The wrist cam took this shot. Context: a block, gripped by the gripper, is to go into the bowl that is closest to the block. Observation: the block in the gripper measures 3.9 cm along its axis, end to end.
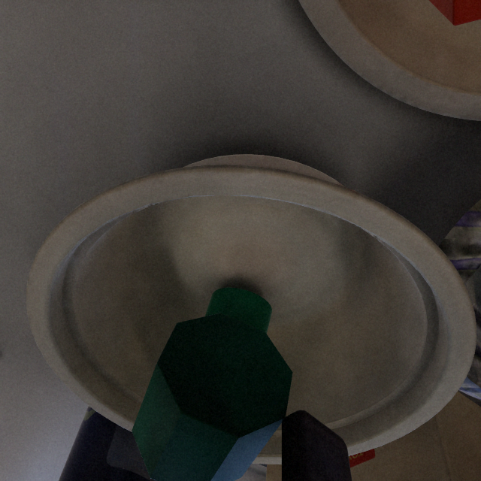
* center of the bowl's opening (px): (241, 358)
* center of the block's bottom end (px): (225, 356)
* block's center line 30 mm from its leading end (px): (199, 432)
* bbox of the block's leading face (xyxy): [186, 310, 270, 397]
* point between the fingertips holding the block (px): (255, 453)
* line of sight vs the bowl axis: 53°
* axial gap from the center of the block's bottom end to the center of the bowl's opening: 3.0 mm
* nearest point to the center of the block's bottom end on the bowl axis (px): (240, 365)
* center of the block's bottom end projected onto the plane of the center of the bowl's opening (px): (226, 349)
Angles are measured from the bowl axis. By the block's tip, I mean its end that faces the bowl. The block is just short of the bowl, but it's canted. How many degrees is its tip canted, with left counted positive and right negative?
-7°
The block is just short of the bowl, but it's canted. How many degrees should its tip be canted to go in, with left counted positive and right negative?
+7°
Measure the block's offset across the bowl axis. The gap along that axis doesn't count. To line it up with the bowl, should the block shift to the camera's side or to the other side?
the other side
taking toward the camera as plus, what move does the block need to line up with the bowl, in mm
-3.8 mm
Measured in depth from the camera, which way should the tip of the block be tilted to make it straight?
Toward the camera
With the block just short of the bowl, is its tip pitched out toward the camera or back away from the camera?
Back away from the camera
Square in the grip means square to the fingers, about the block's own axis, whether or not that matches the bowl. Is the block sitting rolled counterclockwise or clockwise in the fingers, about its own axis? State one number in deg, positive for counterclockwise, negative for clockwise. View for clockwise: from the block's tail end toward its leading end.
24
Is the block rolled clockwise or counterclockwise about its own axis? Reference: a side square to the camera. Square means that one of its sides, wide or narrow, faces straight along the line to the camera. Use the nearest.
clockwise
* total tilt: 9°
